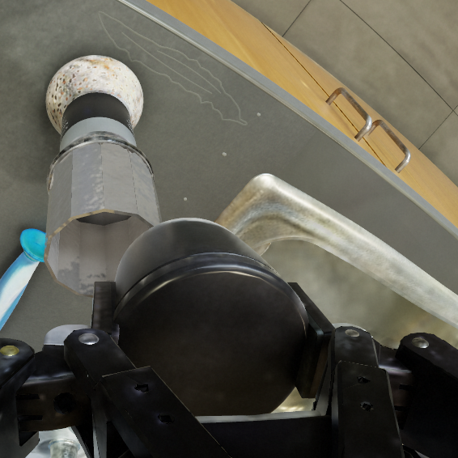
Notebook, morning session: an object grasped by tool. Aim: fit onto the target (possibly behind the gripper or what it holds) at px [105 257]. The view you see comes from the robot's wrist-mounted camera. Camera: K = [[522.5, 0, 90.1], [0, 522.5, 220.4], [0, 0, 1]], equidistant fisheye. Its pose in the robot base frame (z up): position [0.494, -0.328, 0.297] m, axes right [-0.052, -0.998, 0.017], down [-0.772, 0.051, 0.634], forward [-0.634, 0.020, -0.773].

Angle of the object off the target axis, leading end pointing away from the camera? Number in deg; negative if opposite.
21
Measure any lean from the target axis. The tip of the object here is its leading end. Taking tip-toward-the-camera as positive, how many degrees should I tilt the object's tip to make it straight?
21 degrees
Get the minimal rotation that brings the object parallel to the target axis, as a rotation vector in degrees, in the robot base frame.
[2, -21, 0]
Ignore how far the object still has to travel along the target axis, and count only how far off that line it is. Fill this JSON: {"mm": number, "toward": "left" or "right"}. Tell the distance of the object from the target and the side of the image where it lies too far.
{"mm": 28.4, "toward": "right"}
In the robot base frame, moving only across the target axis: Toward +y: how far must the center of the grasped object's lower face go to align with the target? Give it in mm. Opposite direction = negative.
27.8
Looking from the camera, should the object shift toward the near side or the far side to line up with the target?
Far side
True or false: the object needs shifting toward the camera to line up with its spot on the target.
False
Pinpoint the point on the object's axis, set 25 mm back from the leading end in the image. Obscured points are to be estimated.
(195, 316)
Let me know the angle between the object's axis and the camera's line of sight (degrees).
27 degrees
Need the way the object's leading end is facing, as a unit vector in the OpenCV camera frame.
[0.03, -0.32, 0.95]
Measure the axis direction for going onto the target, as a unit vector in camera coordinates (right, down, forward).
[-0.02, -0.63, 0.77]
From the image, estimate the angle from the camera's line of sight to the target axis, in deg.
43 degrees
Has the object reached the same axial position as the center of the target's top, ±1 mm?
no
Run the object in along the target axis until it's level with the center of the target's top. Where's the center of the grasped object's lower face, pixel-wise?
(176, 242)
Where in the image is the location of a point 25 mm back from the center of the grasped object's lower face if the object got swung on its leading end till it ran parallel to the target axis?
(195, 337)
